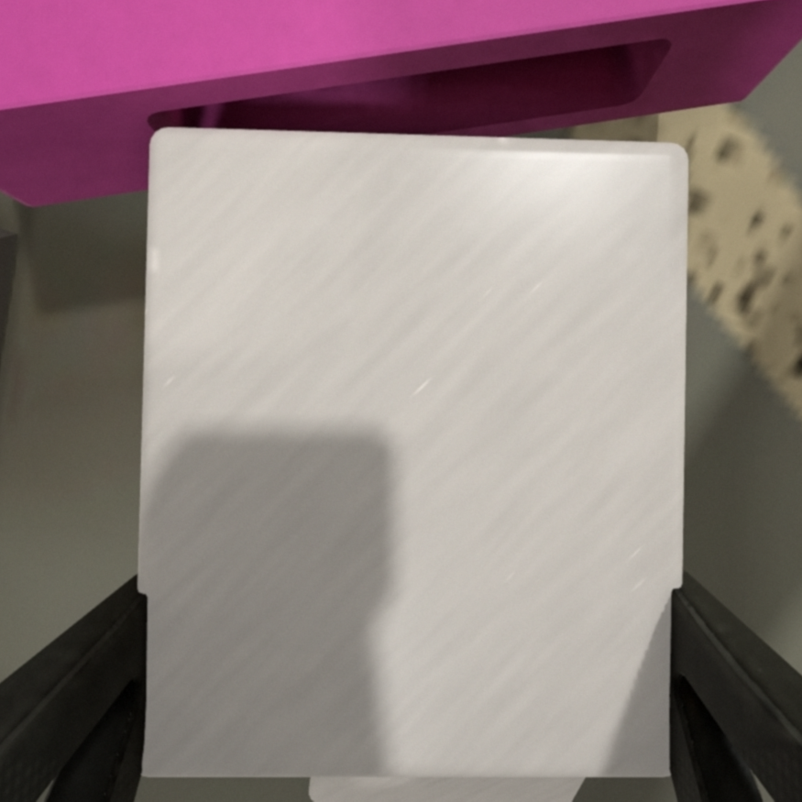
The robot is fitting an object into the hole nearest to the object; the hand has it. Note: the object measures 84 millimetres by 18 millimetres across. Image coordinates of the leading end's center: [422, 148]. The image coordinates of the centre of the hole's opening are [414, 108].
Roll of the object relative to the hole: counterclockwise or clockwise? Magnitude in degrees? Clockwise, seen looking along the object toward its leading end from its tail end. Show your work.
Across its leading end, its midline runs from [171, 141] to [667, 156]
Matched to the hole, that would run from [172, 142] to [668, 155]
So it's rolled about 1° clockwise
So: Clockwise, 1°
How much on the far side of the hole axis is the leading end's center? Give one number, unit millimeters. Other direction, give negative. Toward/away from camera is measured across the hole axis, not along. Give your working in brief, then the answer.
Leading end at [422, 148], hole at [414, 108]
Gap along the axis ≈ 8.5 mm
Pushed straight in, it lands at [414, 102]
Its miss has a component of 5.4 px to the near side
Scale that way ≈ 3.19 px/mm
Offset = 5.4 / 3.19 = 1.7 mm
So: -1.7
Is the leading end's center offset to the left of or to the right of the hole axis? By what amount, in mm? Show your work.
Leading end at [422, 148], hole at [414, 108]
Gap along the axis ≈ 8.5 mm
Pushed straight in, it lands at [414, 102]
Its miss has a component of 1.3 px right
Scale that way ≈ 5.84 px/mm
Offset = 1.3 / 5.84 = 0.2 mm
So: Right, 0.2 mm
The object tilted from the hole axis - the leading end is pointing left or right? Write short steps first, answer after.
Leading end at [422, 148]
50 mm back along its center line: [416, 448]
If it were straight, that would be at [473, 449]
The difference has a component of 58.5 px left
At about 6.24 px/mm, that's 58.5 / 6.24 = 9.4 mm
Its tail end leans asin(9.4 / 50) = 11° that way, so its leading end points right
So: Right
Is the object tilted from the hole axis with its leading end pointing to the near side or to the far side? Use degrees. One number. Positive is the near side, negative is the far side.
8
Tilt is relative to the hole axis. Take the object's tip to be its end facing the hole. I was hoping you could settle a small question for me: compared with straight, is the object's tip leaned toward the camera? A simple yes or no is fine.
Yes
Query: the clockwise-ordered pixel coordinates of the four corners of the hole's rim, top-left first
[139, 114], [678, 36], [635, 103], [190, 169]
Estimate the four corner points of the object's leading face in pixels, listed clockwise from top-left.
[147, 121], [691, 138], [647, 170], [191, 157]
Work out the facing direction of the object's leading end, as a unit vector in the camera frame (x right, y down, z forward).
[0.02, -1.00, 0.01]
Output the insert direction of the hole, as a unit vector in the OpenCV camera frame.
[-0.16, -0.97, 0.16]
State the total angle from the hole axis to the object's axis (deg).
13°
